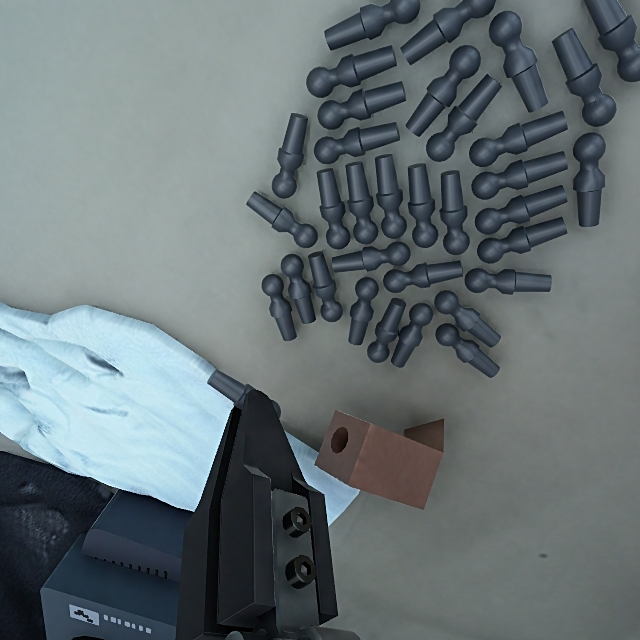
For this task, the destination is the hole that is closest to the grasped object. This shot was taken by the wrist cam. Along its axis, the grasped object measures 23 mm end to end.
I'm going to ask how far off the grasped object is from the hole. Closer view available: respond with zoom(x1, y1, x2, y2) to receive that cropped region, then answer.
zoom(160, 280, 400, 520)
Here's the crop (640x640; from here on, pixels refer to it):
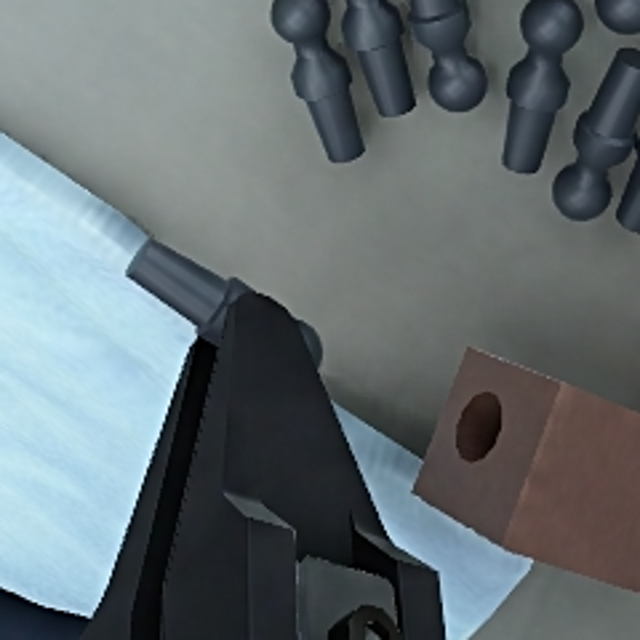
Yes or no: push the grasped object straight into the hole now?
No. Swing the grasped object's rear end 11° toward the bottom of the picture and 10° nearer to the camera, pivoting on its leading end. Move the grasped object 2.4 mm nearer to the camera. Then guide it straight in.
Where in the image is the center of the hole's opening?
[478, 426]
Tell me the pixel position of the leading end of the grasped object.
[316, 369]
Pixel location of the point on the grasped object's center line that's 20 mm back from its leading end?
[162, 272]
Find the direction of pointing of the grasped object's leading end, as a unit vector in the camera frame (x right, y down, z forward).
[0.78, 0.56, 0.29]
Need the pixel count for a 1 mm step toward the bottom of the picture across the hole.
9.0
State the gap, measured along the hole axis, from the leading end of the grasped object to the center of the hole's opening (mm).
21.0 mm
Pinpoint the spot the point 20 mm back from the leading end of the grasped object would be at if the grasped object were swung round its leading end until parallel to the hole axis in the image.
[154, 309]
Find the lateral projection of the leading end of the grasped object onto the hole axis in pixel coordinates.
[327, 371]
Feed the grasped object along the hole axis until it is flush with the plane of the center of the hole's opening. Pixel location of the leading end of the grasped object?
[466, 424]
